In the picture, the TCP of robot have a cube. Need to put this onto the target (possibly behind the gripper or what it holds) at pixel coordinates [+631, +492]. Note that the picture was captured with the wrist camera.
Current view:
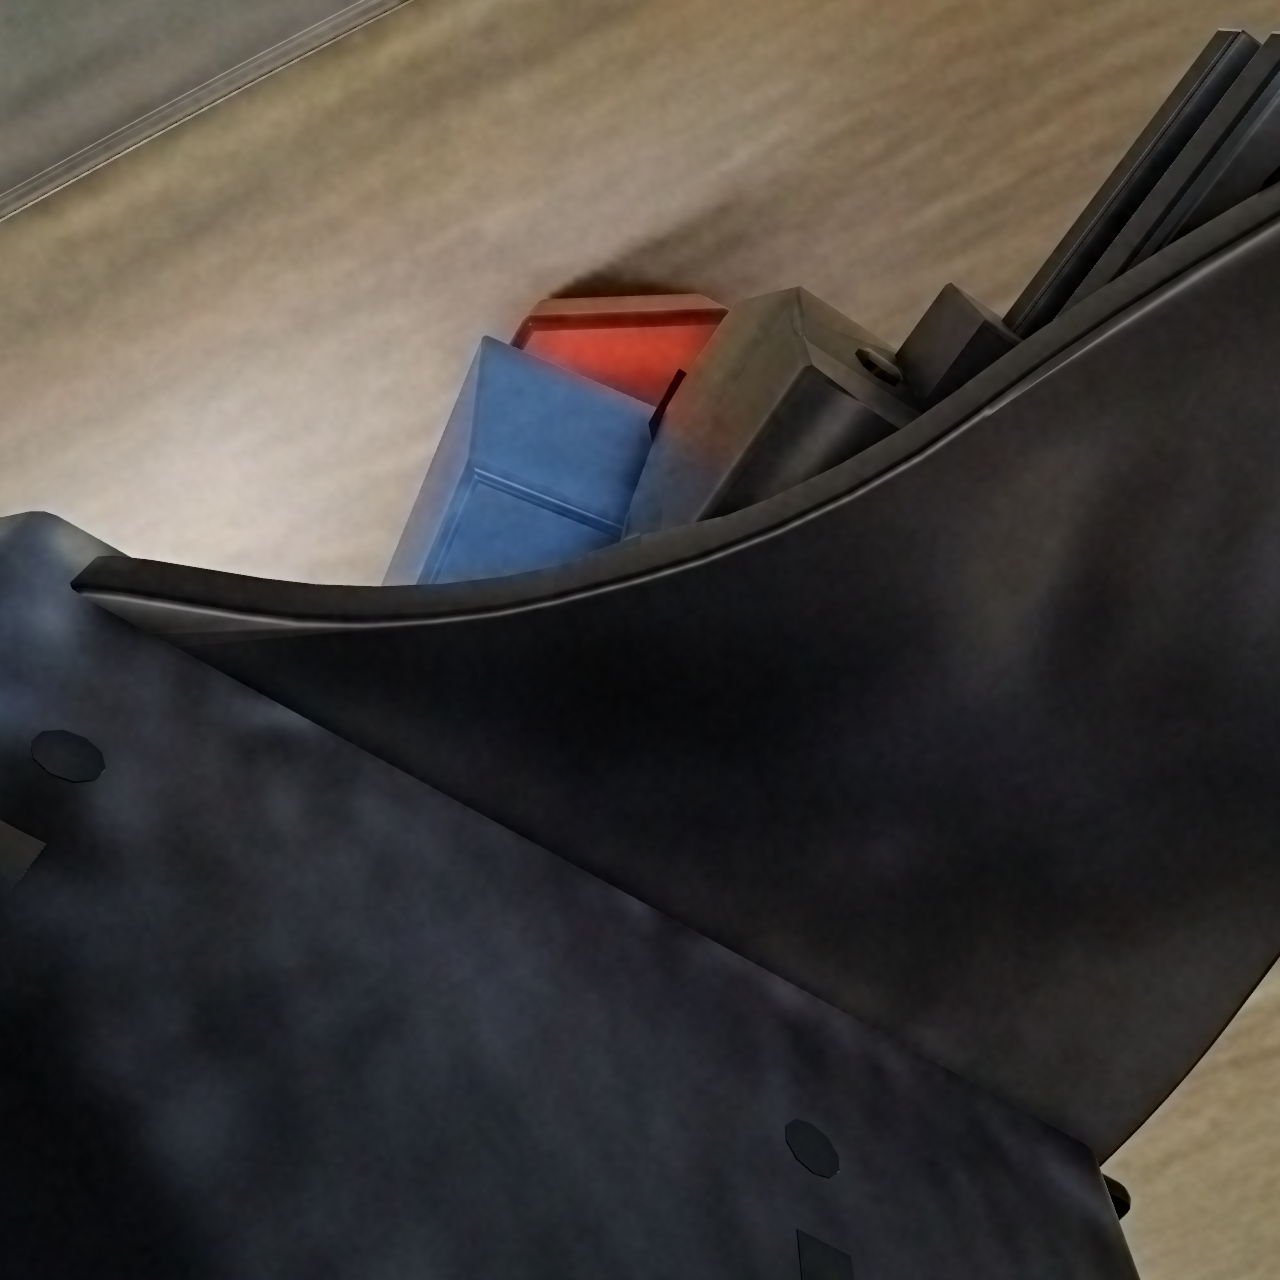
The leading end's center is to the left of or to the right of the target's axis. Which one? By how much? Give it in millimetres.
4.6 mm left
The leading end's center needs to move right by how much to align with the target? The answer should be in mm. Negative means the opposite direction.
4.6
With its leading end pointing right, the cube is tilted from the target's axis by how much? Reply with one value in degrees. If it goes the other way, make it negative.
-1
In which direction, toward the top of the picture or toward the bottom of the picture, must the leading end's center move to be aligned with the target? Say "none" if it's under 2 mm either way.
none
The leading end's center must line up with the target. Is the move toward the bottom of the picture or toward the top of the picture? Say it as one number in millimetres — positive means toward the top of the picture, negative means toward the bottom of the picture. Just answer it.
-0.4
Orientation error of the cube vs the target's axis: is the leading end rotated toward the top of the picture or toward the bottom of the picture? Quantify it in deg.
11° up
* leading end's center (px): [586, 552]
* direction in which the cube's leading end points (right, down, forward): [-0.06, -0.45, 0.89]
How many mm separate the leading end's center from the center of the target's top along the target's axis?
Can't tell exactly when looking along the axis: roughly 20 to 36 mm. A side view would settle it.
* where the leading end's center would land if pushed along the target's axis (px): [587, 489]
